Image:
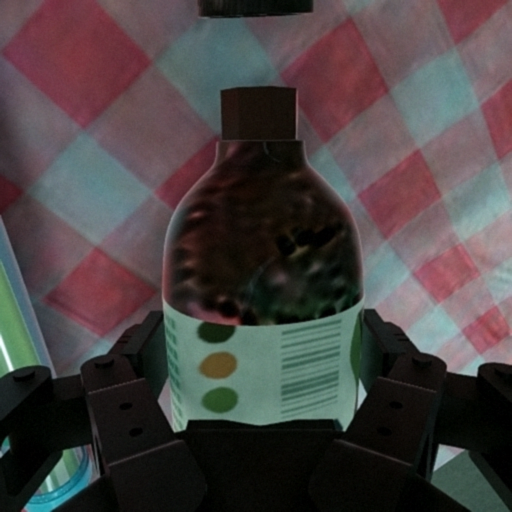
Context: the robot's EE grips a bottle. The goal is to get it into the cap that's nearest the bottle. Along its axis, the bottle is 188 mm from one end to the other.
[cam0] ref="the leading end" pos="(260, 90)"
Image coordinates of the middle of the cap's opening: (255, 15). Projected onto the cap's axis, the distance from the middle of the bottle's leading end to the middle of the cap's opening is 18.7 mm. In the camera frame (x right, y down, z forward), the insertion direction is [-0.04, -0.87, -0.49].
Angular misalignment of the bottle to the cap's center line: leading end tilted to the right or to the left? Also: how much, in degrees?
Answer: 1° right

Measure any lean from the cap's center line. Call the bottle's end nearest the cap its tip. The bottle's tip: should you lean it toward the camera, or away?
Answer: toward
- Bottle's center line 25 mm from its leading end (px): (261, 177)
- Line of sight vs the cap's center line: 89°
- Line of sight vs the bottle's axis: 84°
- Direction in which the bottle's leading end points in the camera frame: [-0.02, -0.96, -0.28]
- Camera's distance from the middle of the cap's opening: 11.8 cm
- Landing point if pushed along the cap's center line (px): (257, 16)
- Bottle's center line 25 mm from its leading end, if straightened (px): (262, 173)
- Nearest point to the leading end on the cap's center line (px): (258, 95)
